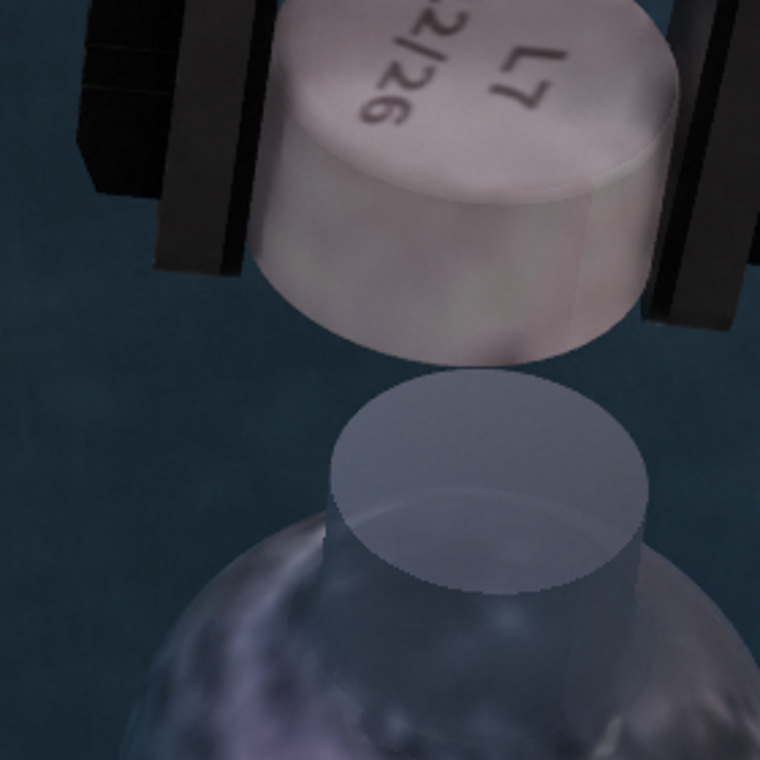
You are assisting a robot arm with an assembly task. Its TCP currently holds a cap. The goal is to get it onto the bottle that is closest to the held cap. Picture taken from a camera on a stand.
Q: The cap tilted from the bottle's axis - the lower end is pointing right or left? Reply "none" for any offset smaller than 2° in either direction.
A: left
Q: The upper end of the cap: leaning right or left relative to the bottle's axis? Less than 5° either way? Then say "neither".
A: neither
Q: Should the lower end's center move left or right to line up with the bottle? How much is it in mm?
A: right, 5.1 mm
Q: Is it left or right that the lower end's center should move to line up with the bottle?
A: right
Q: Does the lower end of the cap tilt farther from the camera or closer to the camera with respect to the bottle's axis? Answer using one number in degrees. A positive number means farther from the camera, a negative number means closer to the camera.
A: -3
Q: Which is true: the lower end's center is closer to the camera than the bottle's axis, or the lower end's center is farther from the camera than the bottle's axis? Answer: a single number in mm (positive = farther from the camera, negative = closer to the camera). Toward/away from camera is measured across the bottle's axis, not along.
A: -5.1
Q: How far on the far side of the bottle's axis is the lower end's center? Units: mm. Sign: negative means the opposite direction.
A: -5.1
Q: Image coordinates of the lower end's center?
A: (447, 231)
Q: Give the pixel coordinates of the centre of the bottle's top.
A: (489, 478)
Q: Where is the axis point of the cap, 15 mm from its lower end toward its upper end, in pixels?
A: (471, 82)
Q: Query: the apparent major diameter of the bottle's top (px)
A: 316 px
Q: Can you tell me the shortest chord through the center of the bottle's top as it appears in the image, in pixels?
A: 220 px
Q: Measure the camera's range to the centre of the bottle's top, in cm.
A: 53.4 cm
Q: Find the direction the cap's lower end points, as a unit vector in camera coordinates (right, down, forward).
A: [-0.17, 0.75, 0.64]
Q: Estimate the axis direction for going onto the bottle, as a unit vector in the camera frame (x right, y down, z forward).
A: [-0.11, 0.72, 0.68]
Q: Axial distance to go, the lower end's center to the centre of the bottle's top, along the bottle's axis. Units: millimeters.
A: 31.4 mm
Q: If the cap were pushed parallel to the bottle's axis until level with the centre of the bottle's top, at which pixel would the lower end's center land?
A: (421, 516)
